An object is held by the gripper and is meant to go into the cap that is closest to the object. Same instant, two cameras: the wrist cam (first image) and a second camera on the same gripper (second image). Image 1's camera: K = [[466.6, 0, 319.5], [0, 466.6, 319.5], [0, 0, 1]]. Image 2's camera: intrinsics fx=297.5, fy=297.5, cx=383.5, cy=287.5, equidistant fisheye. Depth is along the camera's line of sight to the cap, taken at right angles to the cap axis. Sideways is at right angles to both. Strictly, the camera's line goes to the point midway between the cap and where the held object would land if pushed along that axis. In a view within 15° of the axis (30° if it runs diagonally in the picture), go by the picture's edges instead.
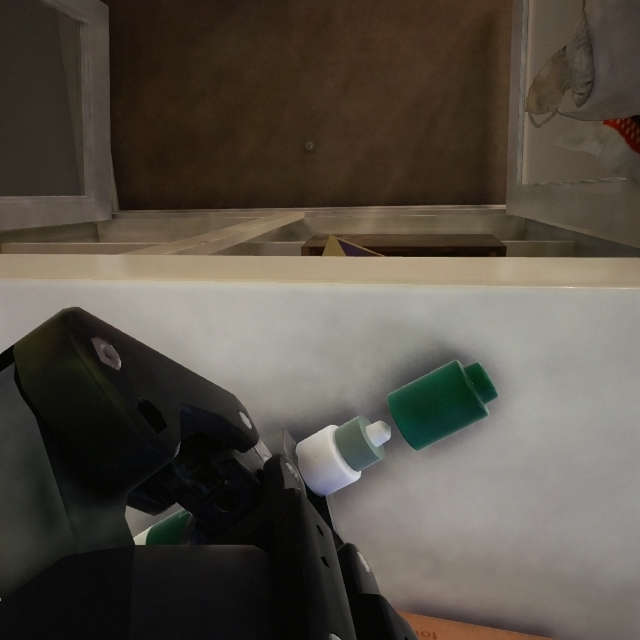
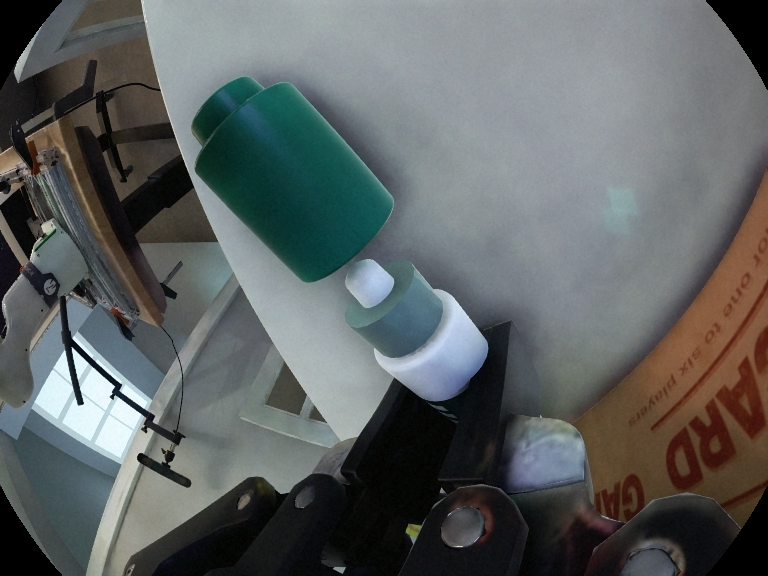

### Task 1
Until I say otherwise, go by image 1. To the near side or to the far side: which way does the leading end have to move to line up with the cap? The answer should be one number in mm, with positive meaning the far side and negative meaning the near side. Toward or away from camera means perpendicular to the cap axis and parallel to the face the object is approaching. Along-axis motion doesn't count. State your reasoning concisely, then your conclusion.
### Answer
Image 1: leading end at (390, 426), cap at (403, 422)
Image 2: leading end at (350, 263), cap at (346, 237)
Let g be the gap along the axis, d the offset away from image 1's camera, and s the offset downward in image 1
s ≈ -0.5 mm
In image 1 it looks 3.7 mm out along the axis: 0.97 g - 0.23 d = 3.7
In image 2 it looks -2.2 mm across the axis (right is positive): 0.88 d + 0.48 s = -2.2
Solving: g = 3.3 mm, d = -2.2 mm
So: 2.2
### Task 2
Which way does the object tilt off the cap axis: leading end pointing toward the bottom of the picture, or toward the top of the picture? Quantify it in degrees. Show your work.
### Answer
Leading end at (390, 426)
50 mm back along its center line: (259, 497)
If it were straight, that would be at (258, 493)
The difference has a component of 3.5 px toward the bottom of the picture
At about 3.2 px/mm, that's 3.5 / 3.2 = 1.1 mm
Its rear end leans asin(1.1 / 50) = 1° that way, so its leading end points toward the top of the picture
So: up, 1 deg
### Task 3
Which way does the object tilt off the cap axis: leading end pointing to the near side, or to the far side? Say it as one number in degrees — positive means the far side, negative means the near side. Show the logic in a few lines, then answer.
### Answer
Leading end at (390, 426)
50 mm back along its center line: (259, 497)
If it were straight, that would be at (258, 493)
The difference has a component of 0.3 px to the near side
At about 1.69 px/mm, that's 0.3 / 1.69 = 0.2 mm
Its rear end leans asin(0.2 / 50) = 0° that way
So: 0
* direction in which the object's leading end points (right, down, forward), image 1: [0.81, -0.52, -0.26]
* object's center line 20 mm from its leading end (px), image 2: (422, 337)
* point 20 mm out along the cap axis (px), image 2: (419, 317)
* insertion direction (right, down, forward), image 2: [-0.61, -0.64, -0.47]
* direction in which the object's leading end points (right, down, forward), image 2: [-0.62, -0.65, -0.45]
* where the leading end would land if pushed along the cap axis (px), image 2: (336, 248)
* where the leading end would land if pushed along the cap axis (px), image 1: (400, 421)
